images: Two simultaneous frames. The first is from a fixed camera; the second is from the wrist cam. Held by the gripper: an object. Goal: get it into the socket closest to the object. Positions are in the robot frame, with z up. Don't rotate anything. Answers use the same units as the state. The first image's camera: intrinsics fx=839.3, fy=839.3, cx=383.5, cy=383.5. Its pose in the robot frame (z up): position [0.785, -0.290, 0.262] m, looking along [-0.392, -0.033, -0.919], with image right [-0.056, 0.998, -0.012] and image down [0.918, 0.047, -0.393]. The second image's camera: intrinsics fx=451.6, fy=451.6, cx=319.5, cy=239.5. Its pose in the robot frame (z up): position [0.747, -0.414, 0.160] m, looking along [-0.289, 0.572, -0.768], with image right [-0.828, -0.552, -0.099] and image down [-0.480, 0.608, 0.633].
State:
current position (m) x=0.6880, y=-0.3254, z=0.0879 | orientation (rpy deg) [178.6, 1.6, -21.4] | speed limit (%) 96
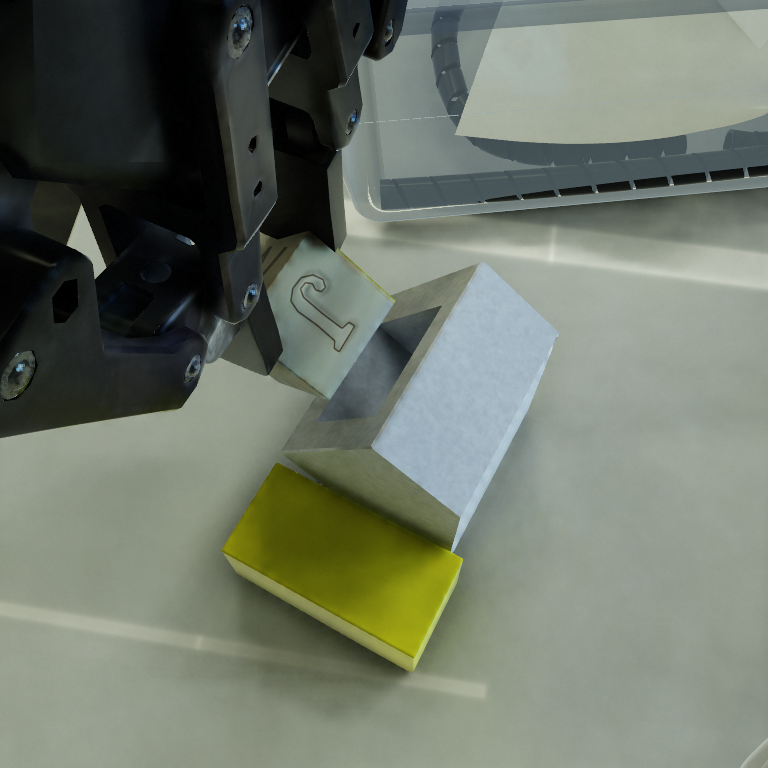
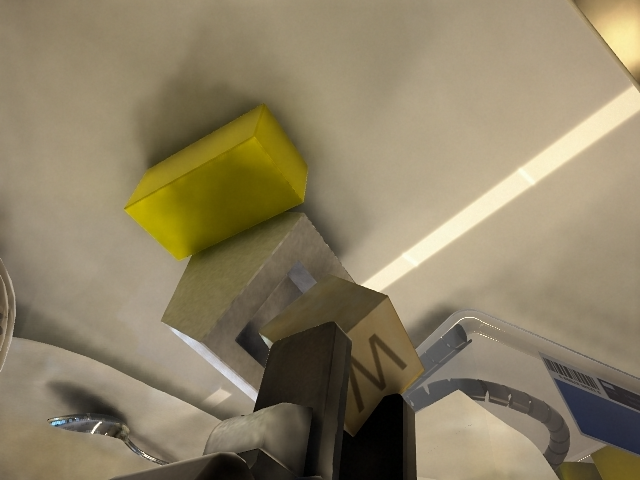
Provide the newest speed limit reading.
96%
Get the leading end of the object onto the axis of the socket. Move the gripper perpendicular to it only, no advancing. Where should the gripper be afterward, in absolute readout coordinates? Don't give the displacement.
x=0.6851, y=-0.3245, z=0.0871
